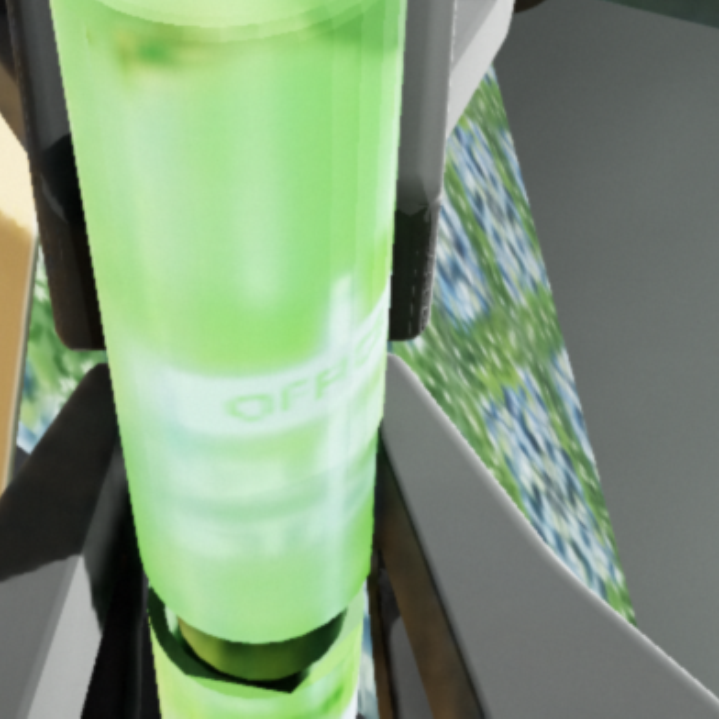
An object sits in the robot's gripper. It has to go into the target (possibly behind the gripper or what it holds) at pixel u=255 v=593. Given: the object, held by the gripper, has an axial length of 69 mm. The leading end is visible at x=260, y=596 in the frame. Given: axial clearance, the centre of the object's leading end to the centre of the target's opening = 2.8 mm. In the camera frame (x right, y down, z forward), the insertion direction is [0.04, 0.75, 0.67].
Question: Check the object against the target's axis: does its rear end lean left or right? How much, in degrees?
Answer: Left, 0.9°

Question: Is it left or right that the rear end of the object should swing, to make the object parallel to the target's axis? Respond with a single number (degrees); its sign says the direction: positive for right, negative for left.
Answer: 0.9

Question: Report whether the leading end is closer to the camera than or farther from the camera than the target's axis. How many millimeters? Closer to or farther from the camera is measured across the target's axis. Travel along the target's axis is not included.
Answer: Closer, 1.8 mm

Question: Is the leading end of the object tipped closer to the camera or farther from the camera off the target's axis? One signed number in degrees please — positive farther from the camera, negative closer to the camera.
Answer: 1.0

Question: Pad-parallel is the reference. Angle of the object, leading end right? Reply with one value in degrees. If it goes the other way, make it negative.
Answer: 0.2

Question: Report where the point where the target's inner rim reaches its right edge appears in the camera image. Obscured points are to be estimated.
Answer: x=349, y=592

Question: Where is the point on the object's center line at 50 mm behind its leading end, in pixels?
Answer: x=238, y=177

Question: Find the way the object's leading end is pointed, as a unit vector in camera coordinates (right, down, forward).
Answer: [0.05, 0.73, 0.68]

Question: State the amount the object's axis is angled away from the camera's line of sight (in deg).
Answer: 28.6°

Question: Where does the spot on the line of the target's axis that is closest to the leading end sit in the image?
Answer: x=255, y=576

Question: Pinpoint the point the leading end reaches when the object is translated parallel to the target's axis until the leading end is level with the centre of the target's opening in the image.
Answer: x=261, y=612

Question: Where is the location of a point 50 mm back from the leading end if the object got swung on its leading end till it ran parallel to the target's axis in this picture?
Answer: x=250, y=166
